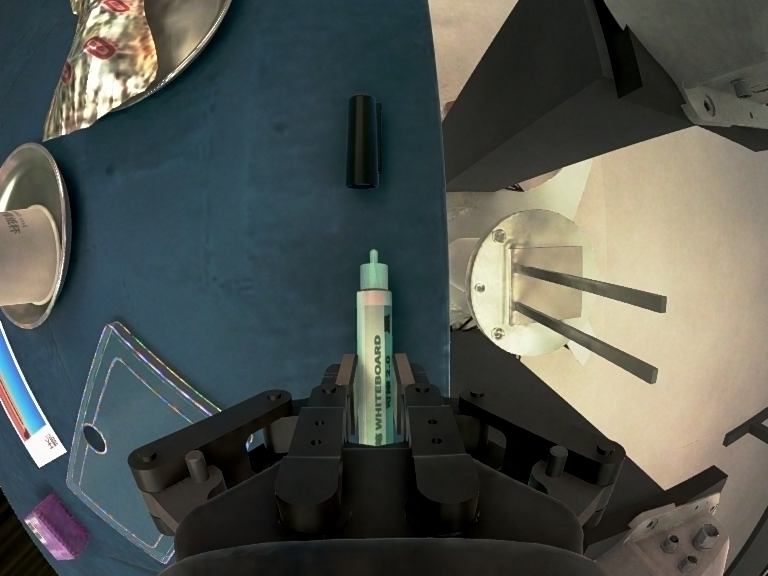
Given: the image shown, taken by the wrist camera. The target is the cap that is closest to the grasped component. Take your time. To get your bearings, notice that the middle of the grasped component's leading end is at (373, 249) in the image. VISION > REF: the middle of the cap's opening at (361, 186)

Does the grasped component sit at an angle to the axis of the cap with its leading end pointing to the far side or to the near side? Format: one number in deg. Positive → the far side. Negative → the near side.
15
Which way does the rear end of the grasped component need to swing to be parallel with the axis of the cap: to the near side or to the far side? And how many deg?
Far side, 15°
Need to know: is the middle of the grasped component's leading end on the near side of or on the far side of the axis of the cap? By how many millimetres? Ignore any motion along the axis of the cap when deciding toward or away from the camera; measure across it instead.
Hard to tell from this view: probably between 7.0 mm to the near side and 7.0 mm to the far side. A closer look or another angle would help.
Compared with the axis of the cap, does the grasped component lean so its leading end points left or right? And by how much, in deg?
0°
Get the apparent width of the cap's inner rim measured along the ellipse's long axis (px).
29 px
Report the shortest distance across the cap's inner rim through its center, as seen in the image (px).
4 px
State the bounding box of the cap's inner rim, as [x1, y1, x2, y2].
[347, 184, 376, 188]
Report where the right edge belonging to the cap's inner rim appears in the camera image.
(376, 186)
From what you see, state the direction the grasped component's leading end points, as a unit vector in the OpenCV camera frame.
[-0.01, -0.99, 0.12]
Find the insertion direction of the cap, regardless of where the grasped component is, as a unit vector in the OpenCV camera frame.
[-0.01, -0.99, -0.14]
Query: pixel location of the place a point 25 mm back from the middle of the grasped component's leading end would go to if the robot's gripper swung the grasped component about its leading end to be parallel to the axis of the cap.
(374, 301)
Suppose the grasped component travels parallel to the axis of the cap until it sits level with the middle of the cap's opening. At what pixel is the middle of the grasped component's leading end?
(373, 185)
